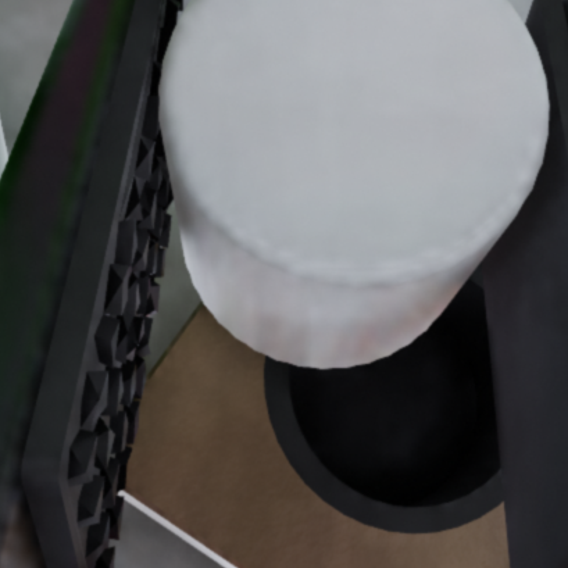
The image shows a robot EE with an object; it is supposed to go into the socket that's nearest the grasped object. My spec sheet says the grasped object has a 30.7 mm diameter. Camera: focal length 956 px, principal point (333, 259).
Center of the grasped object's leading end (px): (324, 230)
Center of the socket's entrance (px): (412, 378)
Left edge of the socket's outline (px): (288, 374)
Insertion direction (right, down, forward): [-0.20, 0.27, 0.94]
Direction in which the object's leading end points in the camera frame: [-0.08, 0.28, 0.96]
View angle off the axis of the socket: 19°
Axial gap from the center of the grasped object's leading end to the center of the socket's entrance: 21.6 mm
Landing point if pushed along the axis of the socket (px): (292, 280)
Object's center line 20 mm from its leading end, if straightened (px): (368, 163)

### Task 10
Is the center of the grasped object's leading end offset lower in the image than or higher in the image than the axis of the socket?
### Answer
Higher

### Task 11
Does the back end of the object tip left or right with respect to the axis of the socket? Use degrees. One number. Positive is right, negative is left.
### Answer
-7

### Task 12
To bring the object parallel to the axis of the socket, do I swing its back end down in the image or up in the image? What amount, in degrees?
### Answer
0°
